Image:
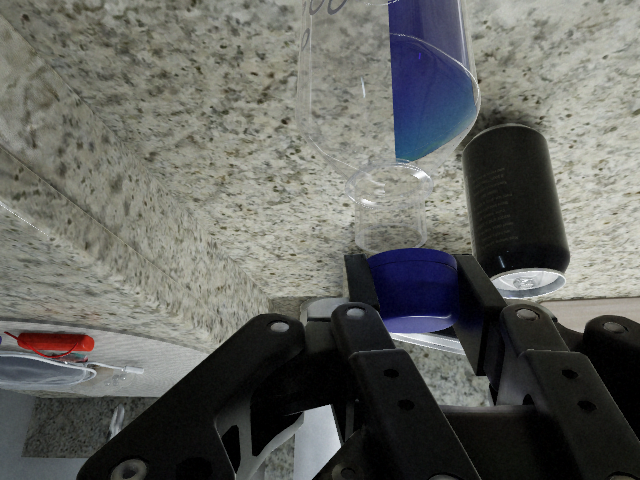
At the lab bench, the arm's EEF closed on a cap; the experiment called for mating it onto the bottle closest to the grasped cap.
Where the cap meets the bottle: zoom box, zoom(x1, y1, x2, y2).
zoom(290, 170, 540, 420)
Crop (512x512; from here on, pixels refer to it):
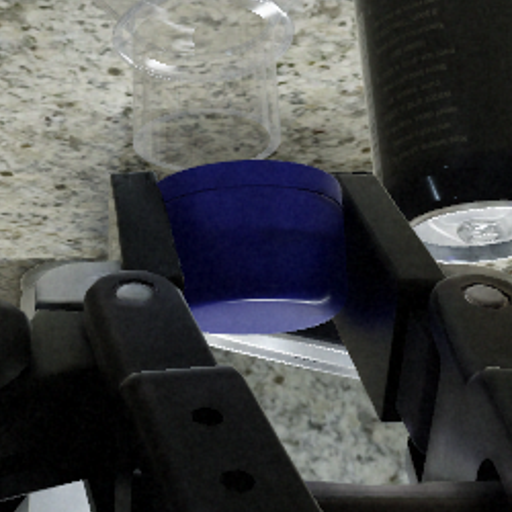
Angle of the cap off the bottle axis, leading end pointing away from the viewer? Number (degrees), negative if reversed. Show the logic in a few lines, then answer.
If it were straight, the cap would be seen about 67° from end-on
It's seen about 71° from end-on
Its back end leans 71 - 67 = 4° away from the viewer, so its leading end points toward the viewer
=> -4
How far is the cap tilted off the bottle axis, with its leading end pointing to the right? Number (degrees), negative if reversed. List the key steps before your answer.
Leading end at [242, 193]
10 mm back along its center line: [246, 255]
If it were straight, that would be at [245, 253]
The difference has a component of 0.6 px to the right
At about 6.63 px/mm, that's 0.6 / 6.63 = 0.1 mm
Its back end leans asin(0.1 / 10) = 1° that way, so its leading end points to the left
=> -1
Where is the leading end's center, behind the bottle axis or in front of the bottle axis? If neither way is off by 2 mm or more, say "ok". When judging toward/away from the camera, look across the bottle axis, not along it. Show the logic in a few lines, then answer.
Leading end at [242, 193], bottle at [206, 142]
Gap along the axis ≈ 14.0 mm
Pushed straight on, it lands at [237, 114]
Its miss has a component of 26.1 px toward the viewer
Scale that way ≈ 2.67 px/mm
Offset = 26.1 / 2.67 = 9.8 mm
=> In front
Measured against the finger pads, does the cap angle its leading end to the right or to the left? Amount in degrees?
0°
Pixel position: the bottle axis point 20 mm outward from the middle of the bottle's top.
[210, 252]
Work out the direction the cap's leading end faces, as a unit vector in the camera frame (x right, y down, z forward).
[0.01, -0.92, 0.38]
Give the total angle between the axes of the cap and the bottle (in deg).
3
